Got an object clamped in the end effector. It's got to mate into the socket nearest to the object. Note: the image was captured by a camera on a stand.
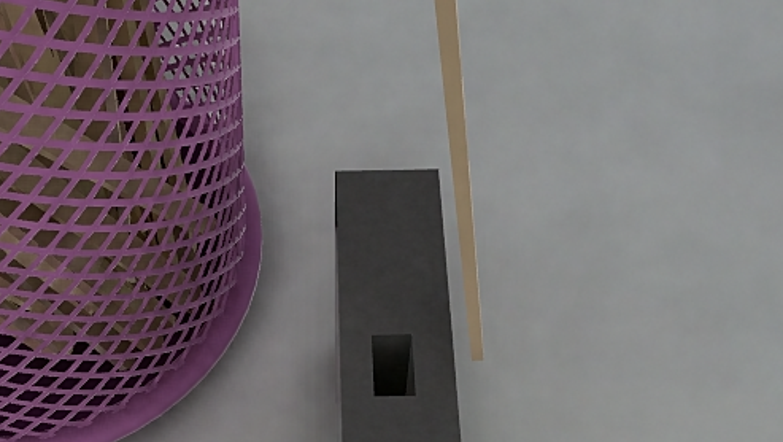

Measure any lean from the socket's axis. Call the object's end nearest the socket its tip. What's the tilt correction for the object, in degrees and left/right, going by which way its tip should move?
6° left
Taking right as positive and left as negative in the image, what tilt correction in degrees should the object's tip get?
-6°
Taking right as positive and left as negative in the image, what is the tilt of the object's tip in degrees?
6°
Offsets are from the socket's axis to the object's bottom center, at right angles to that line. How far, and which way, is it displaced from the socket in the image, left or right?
9.0 mm right
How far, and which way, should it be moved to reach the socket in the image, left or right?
9.0 mm left
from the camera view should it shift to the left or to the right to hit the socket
to the left
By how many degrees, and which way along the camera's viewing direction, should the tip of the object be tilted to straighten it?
11° toward the camera
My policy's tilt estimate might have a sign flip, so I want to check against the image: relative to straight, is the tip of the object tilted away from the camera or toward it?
The tip is tilted away from the camera.
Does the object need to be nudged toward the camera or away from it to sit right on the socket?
Toward it
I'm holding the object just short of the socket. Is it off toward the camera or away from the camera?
It's off away from the camera.
